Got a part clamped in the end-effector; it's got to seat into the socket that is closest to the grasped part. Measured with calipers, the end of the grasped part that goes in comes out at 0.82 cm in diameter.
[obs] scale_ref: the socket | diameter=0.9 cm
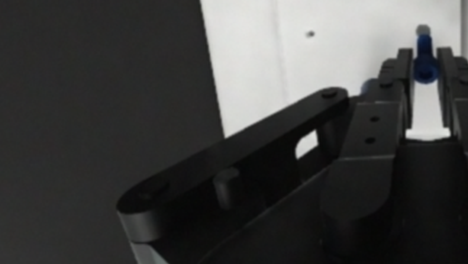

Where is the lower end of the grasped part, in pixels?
(424,39)

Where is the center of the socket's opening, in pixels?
(423,31)

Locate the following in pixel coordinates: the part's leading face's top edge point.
(424,33)

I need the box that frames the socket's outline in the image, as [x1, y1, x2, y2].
[416, 24, 430, 38]

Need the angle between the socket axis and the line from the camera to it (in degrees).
12°

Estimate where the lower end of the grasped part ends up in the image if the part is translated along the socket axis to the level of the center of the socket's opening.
(424,31)

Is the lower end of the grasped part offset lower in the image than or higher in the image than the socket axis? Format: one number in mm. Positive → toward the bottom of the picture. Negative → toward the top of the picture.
-0.1

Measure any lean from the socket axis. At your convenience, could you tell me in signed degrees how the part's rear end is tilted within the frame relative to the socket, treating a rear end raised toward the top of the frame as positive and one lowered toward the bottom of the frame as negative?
-23°

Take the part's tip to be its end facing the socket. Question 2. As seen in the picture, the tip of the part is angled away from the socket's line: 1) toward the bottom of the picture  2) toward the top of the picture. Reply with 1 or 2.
2
